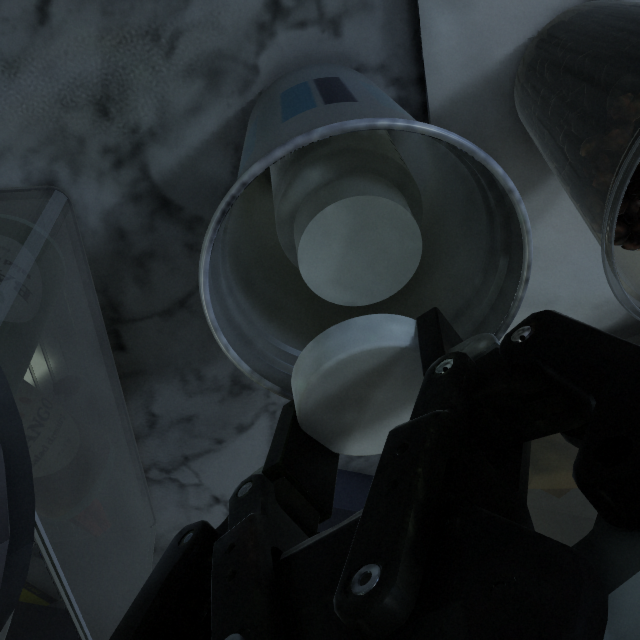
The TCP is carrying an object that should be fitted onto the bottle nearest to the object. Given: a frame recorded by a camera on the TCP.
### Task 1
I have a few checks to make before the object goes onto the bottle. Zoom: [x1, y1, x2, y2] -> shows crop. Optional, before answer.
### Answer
[200, 70, 540, 410]
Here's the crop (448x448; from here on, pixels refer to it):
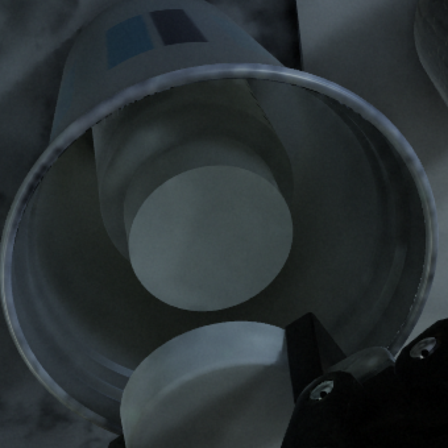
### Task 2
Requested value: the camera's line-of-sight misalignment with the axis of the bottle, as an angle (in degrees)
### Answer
32°
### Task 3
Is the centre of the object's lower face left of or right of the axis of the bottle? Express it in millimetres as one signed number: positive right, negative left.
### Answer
-7.6
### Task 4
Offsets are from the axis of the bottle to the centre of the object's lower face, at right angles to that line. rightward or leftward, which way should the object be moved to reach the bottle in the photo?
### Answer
rightward
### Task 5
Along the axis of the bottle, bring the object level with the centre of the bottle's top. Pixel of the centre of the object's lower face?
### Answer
(201, 318)
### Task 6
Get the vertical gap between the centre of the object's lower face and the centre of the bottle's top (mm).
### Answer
32.2 mm
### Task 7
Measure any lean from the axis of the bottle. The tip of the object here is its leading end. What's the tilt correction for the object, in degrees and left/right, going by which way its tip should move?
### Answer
2° right
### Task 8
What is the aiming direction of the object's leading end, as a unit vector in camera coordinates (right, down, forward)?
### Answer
[-0.15, -0.63, 0.76]
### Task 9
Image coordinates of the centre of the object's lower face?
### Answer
(221, 399)
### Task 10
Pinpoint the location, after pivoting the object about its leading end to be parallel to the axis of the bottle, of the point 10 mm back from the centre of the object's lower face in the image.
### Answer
(229, 429)
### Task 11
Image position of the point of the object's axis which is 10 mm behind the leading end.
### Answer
(231, 431)
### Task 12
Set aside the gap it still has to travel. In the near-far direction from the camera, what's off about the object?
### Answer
It's too far from the camera.
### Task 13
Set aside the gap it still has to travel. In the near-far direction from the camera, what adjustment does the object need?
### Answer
Move it nearer the camera.
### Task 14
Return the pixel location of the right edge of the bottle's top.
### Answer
(292, 219)
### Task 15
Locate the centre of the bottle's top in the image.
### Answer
(211, 242)
